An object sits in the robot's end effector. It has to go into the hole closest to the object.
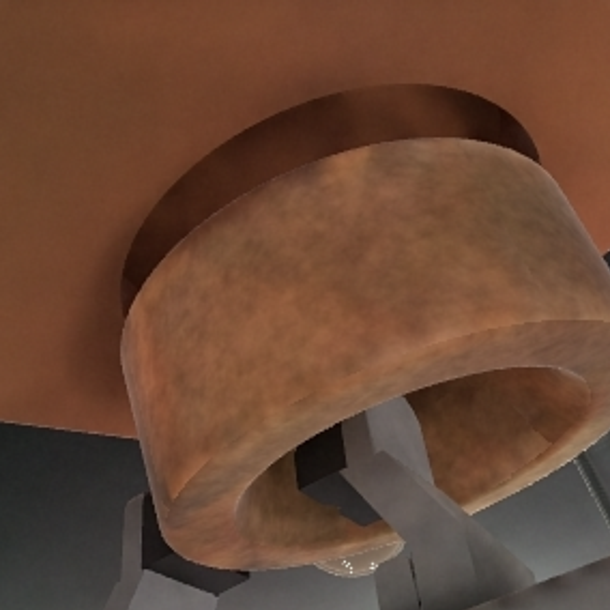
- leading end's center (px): (348, 310)
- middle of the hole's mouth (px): (339, 269)
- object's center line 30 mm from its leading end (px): (411, 465)
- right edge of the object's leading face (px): (563, 220)
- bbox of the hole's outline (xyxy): [120, 83, 542, 390]
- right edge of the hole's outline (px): (542, 182)
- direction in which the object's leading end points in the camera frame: [-0.30, -0.84, 0.45]
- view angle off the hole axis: 54°
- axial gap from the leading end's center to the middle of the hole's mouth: 11.8 mm
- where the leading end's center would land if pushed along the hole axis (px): (327, 259)
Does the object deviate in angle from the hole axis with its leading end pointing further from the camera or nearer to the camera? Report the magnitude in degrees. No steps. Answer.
nearer, 2°
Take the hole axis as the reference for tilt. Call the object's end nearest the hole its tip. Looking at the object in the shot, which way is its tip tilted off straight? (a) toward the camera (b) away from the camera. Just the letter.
a
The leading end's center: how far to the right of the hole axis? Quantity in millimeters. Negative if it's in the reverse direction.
-1.3
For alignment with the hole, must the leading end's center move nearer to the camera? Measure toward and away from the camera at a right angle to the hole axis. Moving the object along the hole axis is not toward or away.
no
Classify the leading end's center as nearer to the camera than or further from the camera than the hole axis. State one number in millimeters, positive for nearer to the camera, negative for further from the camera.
4.3
